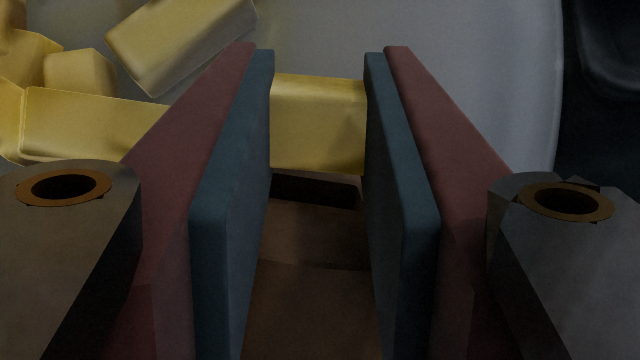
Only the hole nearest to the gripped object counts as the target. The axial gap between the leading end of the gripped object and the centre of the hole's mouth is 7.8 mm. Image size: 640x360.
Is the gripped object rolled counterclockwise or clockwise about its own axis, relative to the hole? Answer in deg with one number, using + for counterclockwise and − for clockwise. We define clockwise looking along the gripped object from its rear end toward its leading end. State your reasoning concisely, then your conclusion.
Across its leading end, its midline runs from (248, 152) to (371, 162)
Matched to the hole, that would run from (248, 154) to (370, 160)
So it's rolled about 6° clockwise
Final answer: -6
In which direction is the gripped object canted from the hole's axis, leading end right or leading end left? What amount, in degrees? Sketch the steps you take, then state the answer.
Leading end at (309, 157)
10 mm back along its center line: (313, 97)
If it were straight, that would be at (320, 96)
The difference has a component of 6.4 px left
At about 6.45 px/mm, that's 6.4 / 6.45 = 1.0 mm
Its rear end leans asin(1.0 / 10) = 6° that way, so its leading end points right
Final answer: 6 deg right
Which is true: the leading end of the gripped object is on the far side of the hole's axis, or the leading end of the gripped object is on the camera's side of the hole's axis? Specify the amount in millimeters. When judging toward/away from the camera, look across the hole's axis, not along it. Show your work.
Leading end at (309, 157), hole at (301, 189)
Gap along the axis ≈ 7.8 mm
Pushed straight in, it lands at (301, 203)
Its miss has a component of 13.9 px towards the camera
Scale that way ≈ 1.82 px/mm
Offset = 13.9 / 1.82 = 7.6 mm
Final answer: 7.6 mm to the camera's side
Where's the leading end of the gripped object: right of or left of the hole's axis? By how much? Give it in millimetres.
0.4 mm right
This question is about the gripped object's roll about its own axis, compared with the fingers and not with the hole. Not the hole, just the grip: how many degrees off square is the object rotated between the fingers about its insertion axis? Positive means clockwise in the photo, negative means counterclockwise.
4°
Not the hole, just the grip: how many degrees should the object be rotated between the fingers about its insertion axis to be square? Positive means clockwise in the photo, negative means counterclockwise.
-4°
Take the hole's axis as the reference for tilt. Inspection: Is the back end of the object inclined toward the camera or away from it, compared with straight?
The back end is inclined 7° toward the camera.
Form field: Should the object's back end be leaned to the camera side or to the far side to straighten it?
The back end should be leaned 7° to the far side.
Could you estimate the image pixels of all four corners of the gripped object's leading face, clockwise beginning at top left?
(255, 138), (371, 148), (371, 178), (241, 167)
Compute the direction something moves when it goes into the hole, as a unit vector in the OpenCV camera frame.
[-0.17, 0.94, 0.28]
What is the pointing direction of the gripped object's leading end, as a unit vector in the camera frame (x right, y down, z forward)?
[-0.07, 0.92, 0.39]
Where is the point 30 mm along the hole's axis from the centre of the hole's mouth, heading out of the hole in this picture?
(331, 14)
